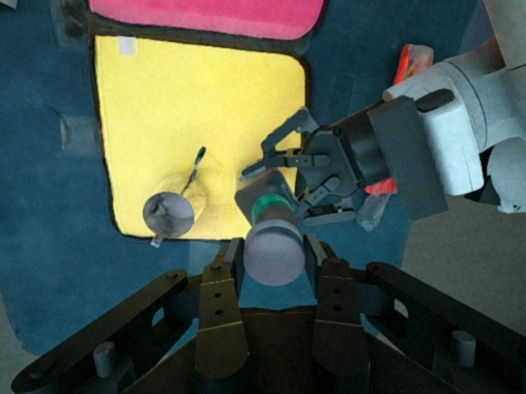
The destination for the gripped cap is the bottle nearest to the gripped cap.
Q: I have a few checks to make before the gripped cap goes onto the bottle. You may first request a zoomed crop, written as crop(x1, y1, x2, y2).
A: crop(230, 190, 340, 300)
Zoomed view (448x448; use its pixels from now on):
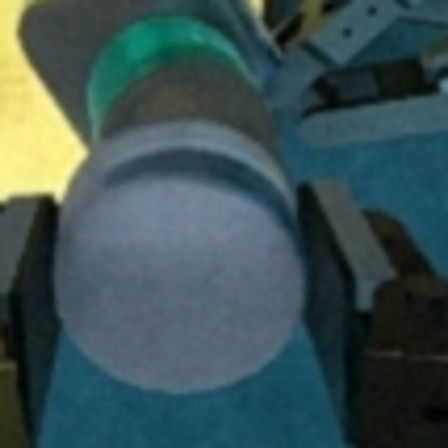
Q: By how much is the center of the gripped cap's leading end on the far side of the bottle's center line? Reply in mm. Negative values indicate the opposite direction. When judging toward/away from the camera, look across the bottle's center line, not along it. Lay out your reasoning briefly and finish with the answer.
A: Leading end at (177, 221), bottle at (208, 202)
Gap along the axis ≈ 14.3 mm
Pushed straight on, it lands at (166, 183)
Its miss has a component of 30.4 px towards the camera
Scale that way ≈ 4.85 px/mm
Offset = 30.4 / 4.85 = 6.3 mm
=> -6.3
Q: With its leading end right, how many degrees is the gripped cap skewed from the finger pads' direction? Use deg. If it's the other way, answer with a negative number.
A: 0
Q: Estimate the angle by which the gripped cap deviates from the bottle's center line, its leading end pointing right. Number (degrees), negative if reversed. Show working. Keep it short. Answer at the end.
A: Leading end at (177, 221)
20 mm back along its center line: (180, 290)
If it were straight, that would be at (194, 288)
The difference has a component of 14.5 px left
At about 6.69 px/mm, that's 14.5 / 6.69 = 2.2 mm
Its back end leans asin(2.2 / 20) = 6° that way, so its leading end points right
=> 6
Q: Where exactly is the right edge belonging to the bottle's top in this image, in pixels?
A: (290, 176)
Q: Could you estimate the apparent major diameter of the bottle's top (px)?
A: 171
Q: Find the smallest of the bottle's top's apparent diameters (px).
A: 150
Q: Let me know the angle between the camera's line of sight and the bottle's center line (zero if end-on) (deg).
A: 30
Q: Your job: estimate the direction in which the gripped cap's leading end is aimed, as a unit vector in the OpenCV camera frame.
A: [0.02, -0.33, 0.94]
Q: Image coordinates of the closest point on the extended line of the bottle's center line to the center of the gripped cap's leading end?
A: (222, 241)
